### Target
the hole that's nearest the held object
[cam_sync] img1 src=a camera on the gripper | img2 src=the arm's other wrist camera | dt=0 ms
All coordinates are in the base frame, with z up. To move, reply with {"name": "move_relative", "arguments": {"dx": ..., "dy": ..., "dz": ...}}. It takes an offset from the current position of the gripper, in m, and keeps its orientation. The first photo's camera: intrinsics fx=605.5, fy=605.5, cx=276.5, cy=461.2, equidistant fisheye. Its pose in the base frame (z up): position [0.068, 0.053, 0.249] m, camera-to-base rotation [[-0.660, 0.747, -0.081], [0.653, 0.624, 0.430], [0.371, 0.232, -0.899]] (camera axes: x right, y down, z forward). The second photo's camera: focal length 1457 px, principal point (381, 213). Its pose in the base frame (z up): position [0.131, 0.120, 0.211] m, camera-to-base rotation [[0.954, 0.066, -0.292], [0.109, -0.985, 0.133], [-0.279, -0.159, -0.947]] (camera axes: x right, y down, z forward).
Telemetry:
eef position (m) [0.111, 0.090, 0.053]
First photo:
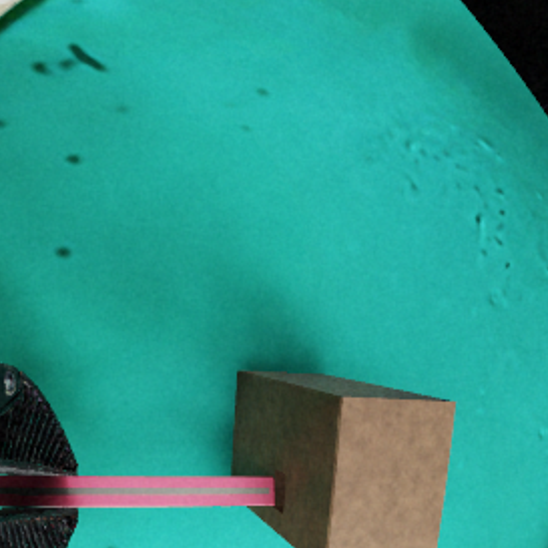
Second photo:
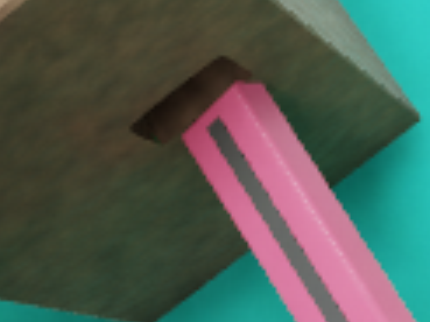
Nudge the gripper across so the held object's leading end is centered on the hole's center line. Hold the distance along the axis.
{"name": "move_relative", "arguments": {"dx": -0.001, "dy": -0.001, "dz": 0.005}}
